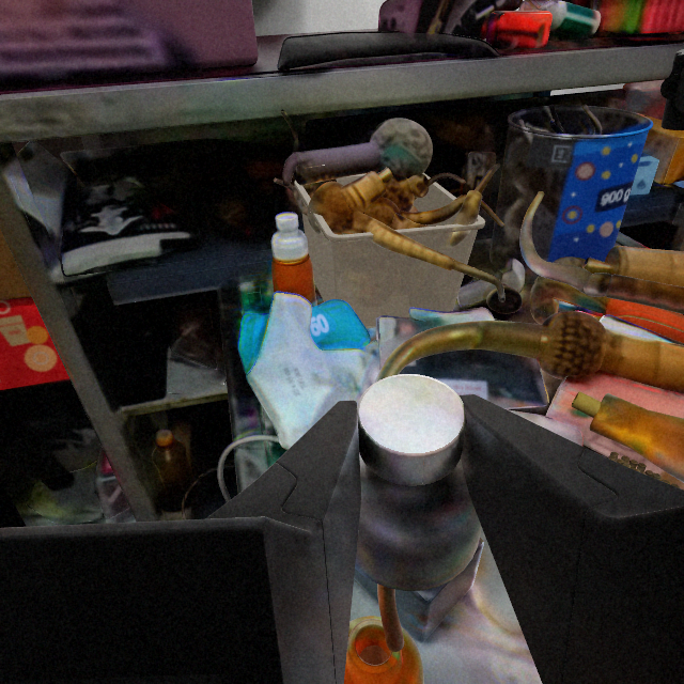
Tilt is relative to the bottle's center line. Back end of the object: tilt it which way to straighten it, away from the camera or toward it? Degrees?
Away from the camera, 5°

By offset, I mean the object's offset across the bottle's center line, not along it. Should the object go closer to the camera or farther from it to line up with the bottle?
Farther

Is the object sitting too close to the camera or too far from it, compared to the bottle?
Too close

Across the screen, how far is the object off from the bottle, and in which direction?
8.0 mm to the right

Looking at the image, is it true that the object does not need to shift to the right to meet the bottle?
Yes

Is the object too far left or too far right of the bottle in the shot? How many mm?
Right, 8.0 mm
